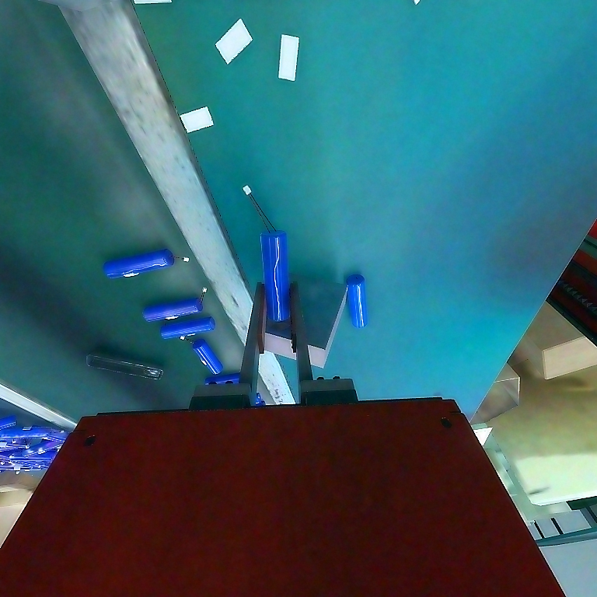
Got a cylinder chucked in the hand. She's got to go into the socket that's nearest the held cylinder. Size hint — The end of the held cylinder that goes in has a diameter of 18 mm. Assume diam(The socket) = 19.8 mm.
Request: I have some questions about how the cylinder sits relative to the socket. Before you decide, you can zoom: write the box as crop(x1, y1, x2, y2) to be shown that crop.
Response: crop(250, 250, 370, 370)
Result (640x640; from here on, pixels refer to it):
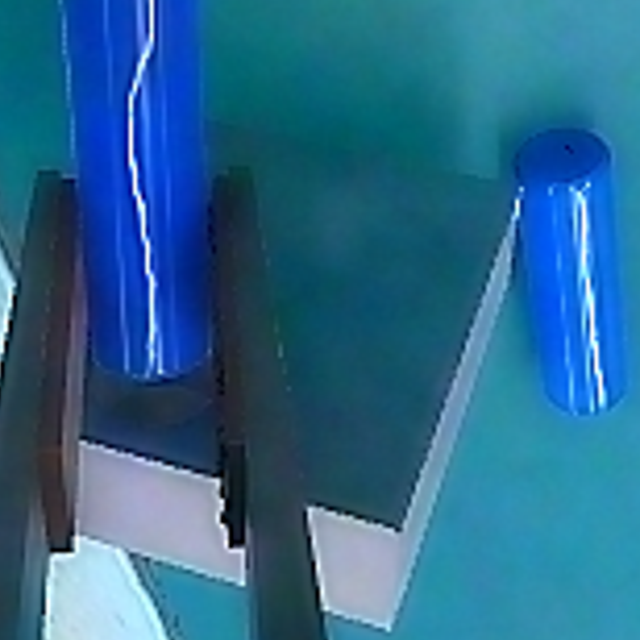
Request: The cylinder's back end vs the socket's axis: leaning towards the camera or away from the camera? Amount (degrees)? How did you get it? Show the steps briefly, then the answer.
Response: If it were straight, the cylinder would be seen about 44° from end-on
It's seen about 60° from end-on
Its back end leans 60 - 44 = 16° away from the camera, so its leading end points towards the camera
Answer: away, 16°
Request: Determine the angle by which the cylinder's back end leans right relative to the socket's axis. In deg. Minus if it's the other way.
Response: 1
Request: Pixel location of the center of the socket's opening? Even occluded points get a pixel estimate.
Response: (157, 376)
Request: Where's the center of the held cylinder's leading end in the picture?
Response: (152, 352)
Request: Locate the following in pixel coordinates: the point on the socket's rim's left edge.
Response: (91, 383)
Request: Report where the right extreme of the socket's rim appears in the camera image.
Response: (222, 369)
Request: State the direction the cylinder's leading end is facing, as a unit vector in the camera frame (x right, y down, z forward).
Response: [0.02, 0.89, 0.45]
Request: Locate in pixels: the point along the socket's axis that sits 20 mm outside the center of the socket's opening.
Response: (148, 281)
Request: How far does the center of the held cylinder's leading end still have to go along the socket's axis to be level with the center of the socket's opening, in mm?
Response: 5.1 mm
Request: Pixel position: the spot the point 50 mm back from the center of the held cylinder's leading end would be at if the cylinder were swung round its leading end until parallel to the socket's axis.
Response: (125, 79)
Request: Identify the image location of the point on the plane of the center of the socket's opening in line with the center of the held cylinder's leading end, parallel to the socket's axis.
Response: (154, 375)
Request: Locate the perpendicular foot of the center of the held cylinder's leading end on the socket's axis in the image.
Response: (155, 353)
